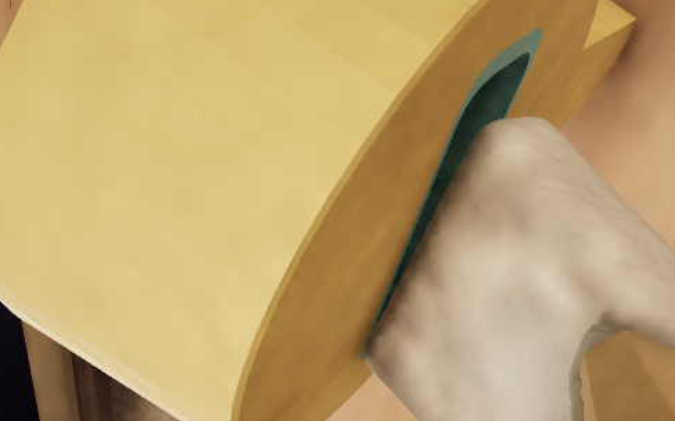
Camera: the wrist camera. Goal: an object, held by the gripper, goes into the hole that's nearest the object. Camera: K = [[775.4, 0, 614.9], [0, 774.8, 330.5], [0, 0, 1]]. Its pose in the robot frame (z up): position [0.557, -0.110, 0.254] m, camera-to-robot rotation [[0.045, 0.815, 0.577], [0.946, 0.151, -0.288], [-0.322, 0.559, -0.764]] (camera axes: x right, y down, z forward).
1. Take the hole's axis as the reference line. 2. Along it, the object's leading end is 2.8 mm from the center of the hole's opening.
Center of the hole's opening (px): (442, 212)
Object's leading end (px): (439, 238)
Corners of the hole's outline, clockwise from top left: (472, 89), (538, 43), (423, 292), (361, 355)
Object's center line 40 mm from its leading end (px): (561, 371)
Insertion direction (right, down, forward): [-0.83, -0.56, -0.06]
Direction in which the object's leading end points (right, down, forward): [-0.67, -0.71, 0.21]
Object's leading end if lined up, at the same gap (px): (453, 219)
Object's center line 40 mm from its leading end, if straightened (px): (592, 341)
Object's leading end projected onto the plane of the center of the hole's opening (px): (428, 231)
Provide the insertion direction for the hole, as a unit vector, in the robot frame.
[-0.53, -0.85, 0.00]
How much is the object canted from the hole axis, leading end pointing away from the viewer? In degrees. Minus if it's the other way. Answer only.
15
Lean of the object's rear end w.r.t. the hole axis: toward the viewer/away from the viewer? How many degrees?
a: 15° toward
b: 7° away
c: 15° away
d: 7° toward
a
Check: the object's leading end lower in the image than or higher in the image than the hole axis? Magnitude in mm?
Lower, 5 mm
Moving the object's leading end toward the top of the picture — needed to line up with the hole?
Yes
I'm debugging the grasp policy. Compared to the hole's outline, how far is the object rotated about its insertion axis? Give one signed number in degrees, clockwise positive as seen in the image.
5°
